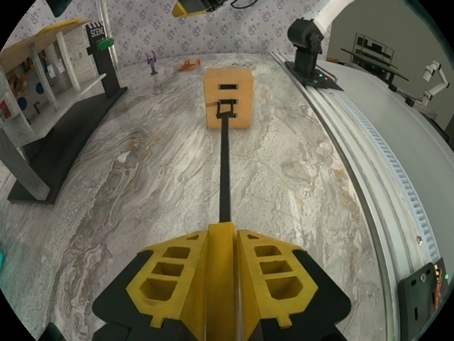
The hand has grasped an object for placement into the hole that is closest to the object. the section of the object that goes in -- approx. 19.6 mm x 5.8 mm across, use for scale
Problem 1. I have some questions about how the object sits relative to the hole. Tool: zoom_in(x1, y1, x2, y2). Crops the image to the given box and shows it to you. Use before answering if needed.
zoom_in(180, 50, 280, 150)
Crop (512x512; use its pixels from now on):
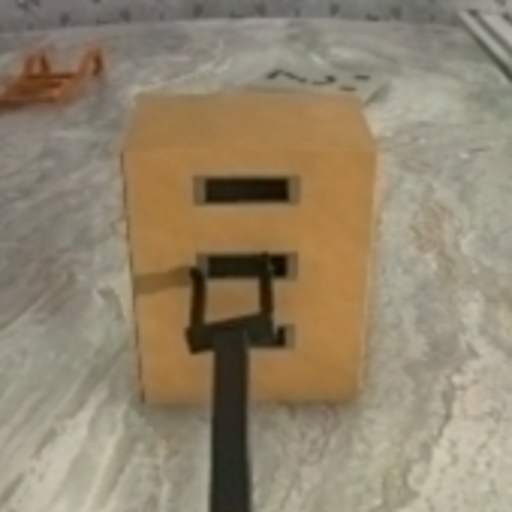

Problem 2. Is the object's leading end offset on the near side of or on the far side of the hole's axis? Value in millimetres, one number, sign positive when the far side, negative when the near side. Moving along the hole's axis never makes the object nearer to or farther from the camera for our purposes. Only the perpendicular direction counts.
0.1

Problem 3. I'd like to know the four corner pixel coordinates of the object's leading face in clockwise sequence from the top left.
(189, 265), (267, 250), (272, 270), (195, 285)

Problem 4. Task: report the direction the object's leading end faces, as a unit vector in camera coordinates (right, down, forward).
[-0.01, -0.75, 0.66]

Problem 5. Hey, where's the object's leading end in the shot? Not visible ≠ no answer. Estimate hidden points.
(230, 267)

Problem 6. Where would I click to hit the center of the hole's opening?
(247, 266)

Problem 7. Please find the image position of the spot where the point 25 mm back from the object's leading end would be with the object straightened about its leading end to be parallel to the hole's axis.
(231, 317)

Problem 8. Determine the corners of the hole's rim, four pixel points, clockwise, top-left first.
(205, 255), (288, 254), (287, 277), (206, 278)

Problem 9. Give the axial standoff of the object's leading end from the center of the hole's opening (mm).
0.5

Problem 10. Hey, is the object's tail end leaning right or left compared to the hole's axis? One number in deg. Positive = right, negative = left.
0.0

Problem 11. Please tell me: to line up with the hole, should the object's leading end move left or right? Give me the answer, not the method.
right

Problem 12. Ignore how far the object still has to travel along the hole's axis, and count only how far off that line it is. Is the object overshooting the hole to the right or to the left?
left

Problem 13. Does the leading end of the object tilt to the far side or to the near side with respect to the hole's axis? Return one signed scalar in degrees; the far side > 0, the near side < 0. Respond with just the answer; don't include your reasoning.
0.7

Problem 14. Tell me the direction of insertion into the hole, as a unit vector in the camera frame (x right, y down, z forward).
[-0.01, -0.76, 0.65]

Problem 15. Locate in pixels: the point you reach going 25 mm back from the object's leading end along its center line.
(230, 316)

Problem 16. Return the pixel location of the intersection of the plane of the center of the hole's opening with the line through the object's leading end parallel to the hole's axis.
(230, 267)

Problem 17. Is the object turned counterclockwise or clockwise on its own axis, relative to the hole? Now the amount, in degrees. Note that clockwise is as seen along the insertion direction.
12.1° counterclockwise

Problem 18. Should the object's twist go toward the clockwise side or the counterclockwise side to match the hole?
clockwise
